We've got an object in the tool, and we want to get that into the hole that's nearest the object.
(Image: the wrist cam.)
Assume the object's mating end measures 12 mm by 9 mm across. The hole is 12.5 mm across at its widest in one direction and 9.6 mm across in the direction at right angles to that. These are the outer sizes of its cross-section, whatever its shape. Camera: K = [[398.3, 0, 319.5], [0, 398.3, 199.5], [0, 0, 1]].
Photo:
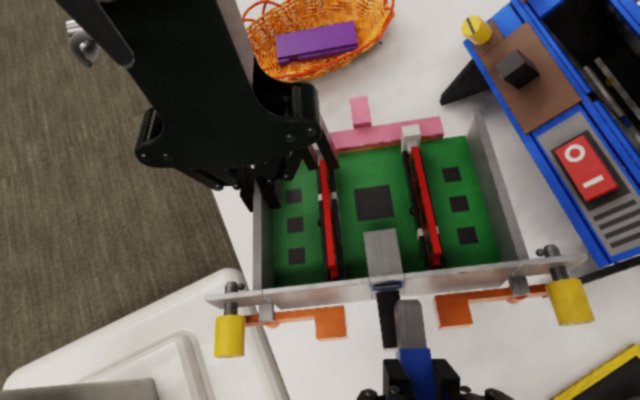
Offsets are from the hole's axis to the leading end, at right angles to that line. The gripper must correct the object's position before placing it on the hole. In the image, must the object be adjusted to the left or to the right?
To the left
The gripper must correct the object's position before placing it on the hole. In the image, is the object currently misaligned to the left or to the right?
To the right
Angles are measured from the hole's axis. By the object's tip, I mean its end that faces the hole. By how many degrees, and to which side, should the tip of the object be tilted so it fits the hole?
3° to the left
